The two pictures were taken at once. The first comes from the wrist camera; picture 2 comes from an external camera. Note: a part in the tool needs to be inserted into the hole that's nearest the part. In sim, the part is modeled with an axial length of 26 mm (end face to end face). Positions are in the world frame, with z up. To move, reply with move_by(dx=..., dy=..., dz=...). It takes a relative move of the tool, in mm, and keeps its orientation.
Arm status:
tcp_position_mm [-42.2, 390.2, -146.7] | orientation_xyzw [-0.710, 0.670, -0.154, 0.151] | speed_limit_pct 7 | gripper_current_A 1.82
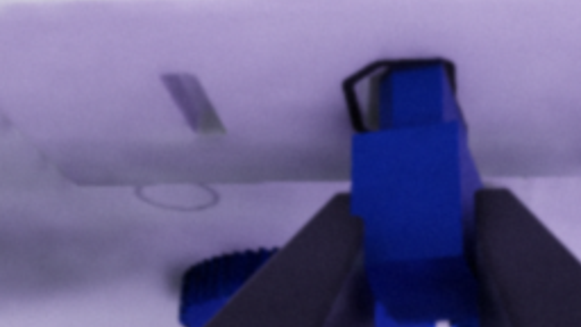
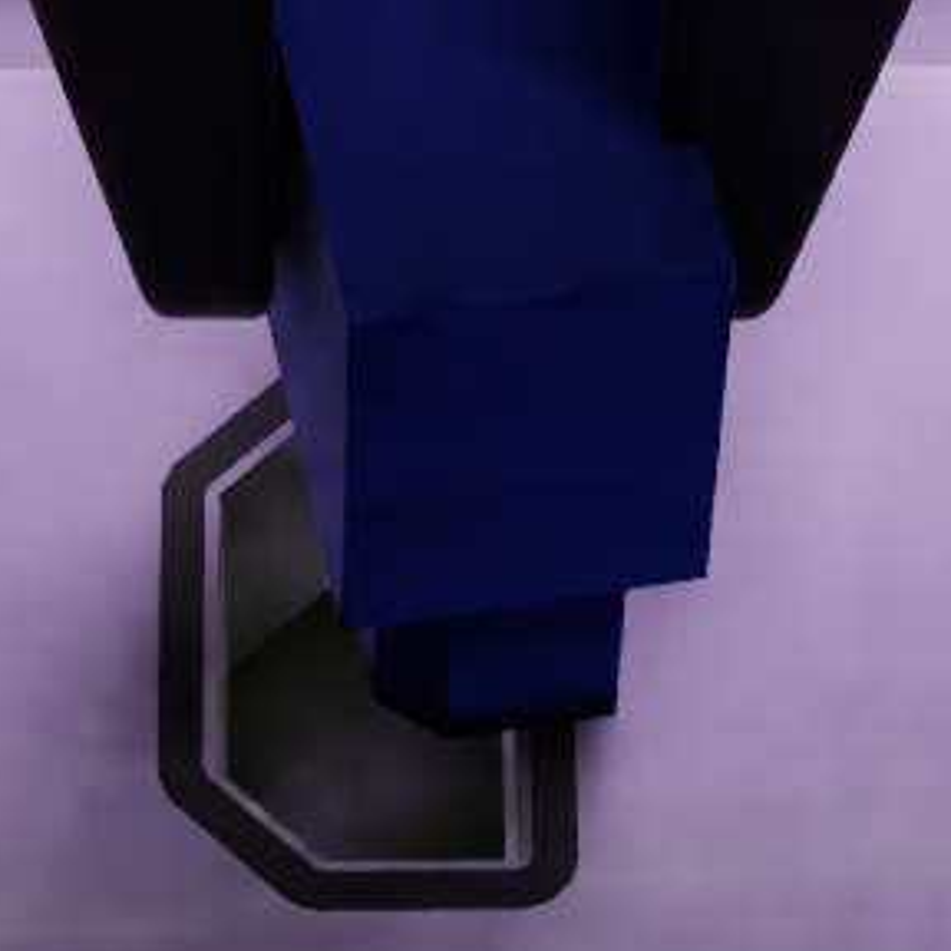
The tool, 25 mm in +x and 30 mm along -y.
move_by(dx=25.0, dy=-30.0, dz=0.0)

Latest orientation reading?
[-0.710, 0.670, -0.154, 0.151]

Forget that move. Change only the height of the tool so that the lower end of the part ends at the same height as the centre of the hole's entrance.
move_by(dx=0.0, dy=0.0, dz=-0.7)
